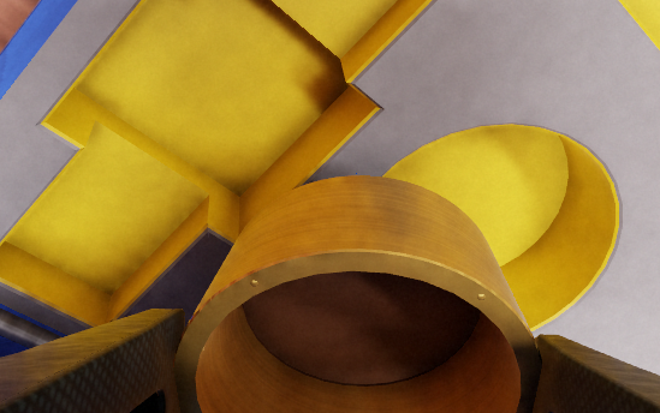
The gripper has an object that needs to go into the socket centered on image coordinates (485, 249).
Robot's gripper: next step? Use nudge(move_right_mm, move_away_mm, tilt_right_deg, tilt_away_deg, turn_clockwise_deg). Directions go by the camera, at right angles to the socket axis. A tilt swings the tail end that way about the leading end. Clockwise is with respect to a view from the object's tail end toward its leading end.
nudge(25.4, 11.4, 8, 3, 0)

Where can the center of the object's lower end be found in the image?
[362, 288]

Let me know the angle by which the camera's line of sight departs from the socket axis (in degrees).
42°

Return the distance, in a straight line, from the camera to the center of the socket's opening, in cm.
15.4 cm

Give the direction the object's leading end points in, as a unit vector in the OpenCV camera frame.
[0.00, -0.55, 0.83]

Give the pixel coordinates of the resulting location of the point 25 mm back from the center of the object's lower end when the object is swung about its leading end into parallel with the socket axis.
[382, 392]

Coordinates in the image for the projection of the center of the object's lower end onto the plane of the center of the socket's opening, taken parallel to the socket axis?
[354, 245]
